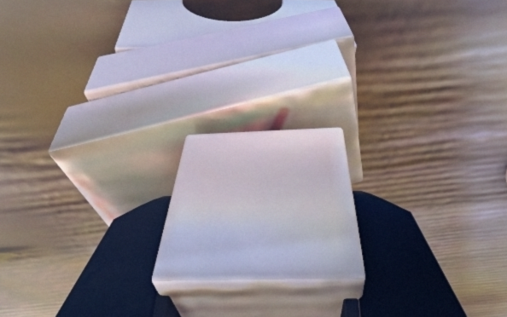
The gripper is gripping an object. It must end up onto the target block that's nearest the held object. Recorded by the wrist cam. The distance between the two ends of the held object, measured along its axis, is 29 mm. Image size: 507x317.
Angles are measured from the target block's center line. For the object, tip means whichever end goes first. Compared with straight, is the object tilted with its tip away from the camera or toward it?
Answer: It's tilted with its tip toward the camera.
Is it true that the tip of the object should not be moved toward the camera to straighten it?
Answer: Yes
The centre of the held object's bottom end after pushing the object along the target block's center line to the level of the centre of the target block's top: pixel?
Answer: [267, 166]
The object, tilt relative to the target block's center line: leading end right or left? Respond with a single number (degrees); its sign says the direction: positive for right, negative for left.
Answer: 7
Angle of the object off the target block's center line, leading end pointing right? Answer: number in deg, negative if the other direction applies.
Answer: 7
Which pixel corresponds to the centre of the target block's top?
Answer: [217, 168]
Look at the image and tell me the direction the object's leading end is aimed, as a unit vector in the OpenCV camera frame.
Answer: [0.03, -0.70, 0.71]
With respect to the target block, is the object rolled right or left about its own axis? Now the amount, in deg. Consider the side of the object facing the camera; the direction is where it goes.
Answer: right, 8°
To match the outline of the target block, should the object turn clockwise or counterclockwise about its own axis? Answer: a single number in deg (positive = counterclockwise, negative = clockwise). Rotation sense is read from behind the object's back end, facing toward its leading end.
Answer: 8
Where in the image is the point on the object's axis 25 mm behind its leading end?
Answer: [264, 299]
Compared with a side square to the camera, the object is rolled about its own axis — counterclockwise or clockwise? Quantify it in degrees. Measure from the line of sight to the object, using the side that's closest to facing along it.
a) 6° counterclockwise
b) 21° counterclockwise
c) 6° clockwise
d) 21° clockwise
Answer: a
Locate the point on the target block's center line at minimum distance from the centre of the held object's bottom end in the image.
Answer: [216, 183]
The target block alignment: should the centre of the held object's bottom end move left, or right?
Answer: left
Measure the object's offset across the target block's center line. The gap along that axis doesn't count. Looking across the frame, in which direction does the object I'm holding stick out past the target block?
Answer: To the right.
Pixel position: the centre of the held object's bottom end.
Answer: [268, 180]
